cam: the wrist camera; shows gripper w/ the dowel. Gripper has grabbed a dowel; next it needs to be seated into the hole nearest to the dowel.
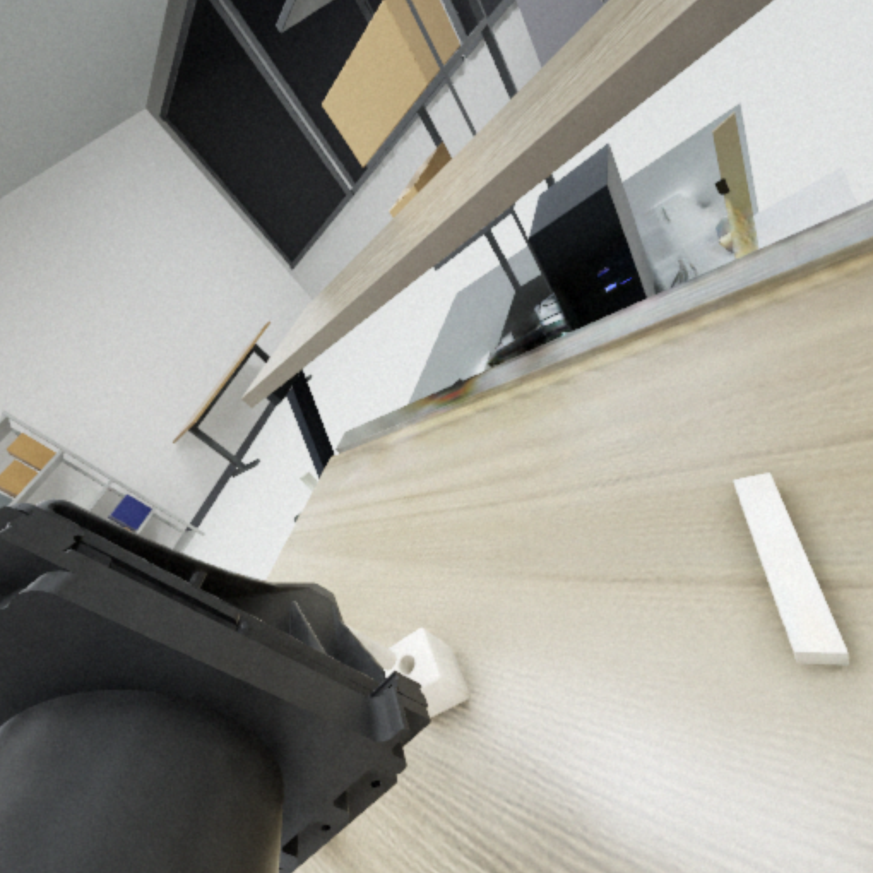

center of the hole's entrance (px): (406, 664)
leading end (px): (390, 661)
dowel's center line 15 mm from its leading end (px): (366, 647)
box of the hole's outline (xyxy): [398, 653, 414, 674]
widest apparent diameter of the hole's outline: 21 px
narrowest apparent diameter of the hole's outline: 16 px
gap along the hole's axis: 13.5 mm
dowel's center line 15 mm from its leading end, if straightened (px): (370, 649)
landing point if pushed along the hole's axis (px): (407, 671)

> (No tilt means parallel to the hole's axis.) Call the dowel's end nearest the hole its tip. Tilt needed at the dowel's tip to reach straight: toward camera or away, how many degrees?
Away, 14.2°

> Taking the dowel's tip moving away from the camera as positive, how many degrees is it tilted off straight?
-14.2°

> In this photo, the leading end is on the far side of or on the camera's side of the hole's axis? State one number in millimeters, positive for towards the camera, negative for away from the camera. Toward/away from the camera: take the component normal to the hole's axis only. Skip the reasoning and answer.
3.0

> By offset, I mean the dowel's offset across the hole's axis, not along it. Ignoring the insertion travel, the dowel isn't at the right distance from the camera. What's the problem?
It's too close to the camera.

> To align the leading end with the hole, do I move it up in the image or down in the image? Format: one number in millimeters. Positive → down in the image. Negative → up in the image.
-2.7

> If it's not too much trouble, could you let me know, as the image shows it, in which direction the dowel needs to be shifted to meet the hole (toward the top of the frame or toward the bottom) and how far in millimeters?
Toward the top of the frame, 2.7 mm
